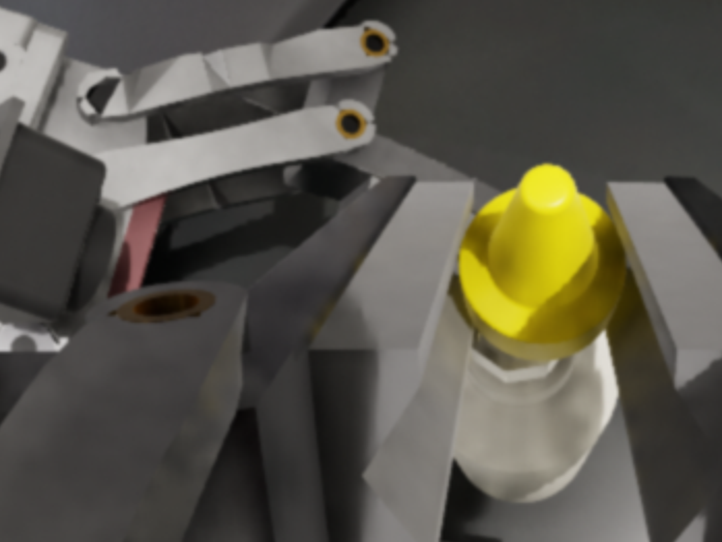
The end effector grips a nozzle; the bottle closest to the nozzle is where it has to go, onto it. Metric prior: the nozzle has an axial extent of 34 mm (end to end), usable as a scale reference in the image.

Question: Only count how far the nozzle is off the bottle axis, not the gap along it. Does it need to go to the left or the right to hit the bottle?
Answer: left
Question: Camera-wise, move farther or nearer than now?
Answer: Nearer
